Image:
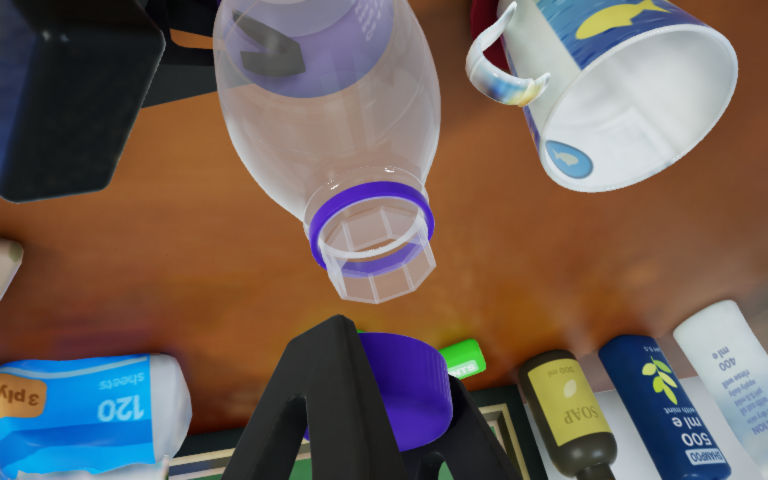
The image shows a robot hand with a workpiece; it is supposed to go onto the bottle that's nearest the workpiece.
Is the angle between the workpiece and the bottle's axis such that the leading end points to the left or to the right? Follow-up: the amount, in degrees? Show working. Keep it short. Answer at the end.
Leading end at (371, 371)
10 mm back along its center line: (372, 419)
If it were straight, that would be at (383, 418)
The difference has a component of 11.2 px to the left
At about 5.4 px/mm, that's 11.2 / 5.4 = 2.1 mm
Its rear end leans asin(2.1 / 10) = 12° that way, so its leading end points to the right
=> right, 12°
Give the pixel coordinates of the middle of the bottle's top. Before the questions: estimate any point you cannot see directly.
(383, 271)
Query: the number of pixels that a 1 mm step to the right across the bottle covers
4.5
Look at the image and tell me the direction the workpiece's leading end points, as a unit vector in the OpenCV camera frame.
[-0.02, -0.77, 0.64]
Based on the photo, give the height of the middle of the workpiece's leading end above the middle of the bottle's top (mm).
22.8 mm
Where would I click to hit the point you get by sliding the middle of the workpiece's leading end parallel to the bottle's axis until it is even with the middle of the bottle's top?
(349, 279)
